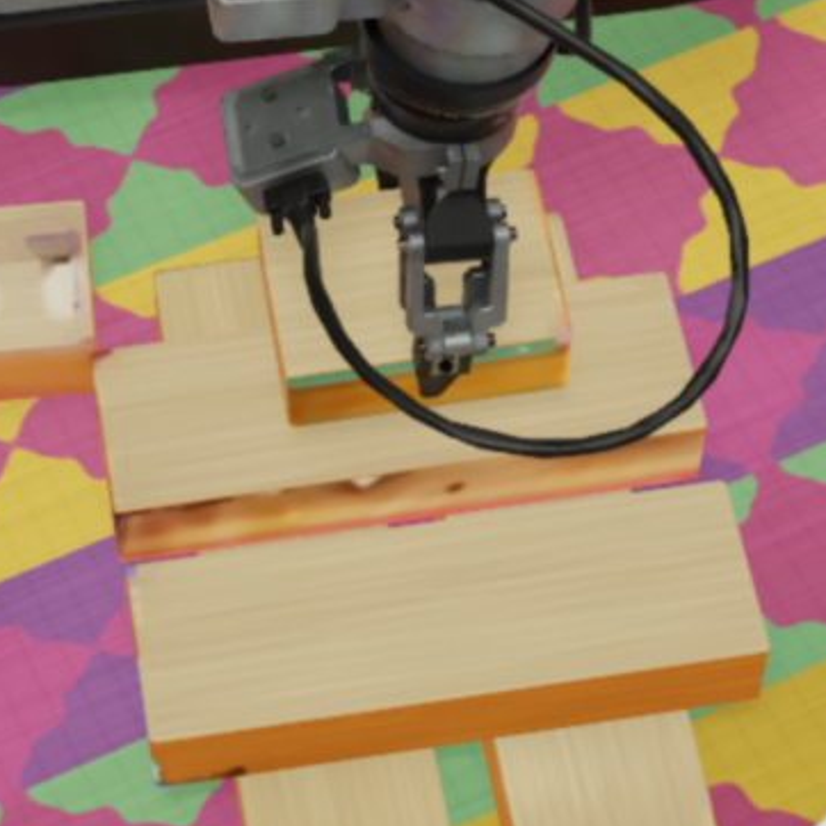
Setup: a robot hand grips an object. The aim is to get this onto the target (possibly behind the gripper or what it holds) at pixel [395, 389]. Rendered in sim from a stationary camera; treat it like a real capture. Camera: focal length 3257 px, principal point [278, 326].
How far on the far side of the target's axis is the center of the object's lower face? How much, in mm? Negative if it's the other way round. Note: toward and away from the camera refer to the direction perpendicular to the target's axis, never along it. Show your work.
Bottom at [412, 323], target at [395, 389]
Gap along the axis ≈ 29.7 mm
Pushed straight on, it lands at [411, 364]
Its miss has a component of 24.7 px farther from the camera
Scale that way ≈ 2.09 px/mm
Offset = 24.7 / 2.09 = 11.8 mm
Answer: 11.8

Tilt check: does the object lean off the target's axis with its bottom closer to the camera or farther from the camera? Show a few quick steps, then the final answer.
If it were straight, the object would be seen about 34° from end-on
It's seen about 31° from end-on
Its tail end leans 34 - 31 = 3° closer to the camera, so its bottom points farther from the camera
Answer: farther

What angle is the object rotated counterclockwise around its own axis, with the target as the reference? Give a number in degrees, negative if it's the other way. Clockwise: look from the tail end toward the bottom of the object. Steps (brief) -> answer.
Across its bottom, its midline runs from [273, 344] to [550, 302]
Matched to the target, that would run from [273, 345] to [550, 302]
So it's rolled about 0°
Answer: 0
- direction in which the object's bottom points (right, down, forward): [0.04, 0.51, 0.86]
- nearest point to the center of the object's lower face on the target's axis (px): [396, 348]
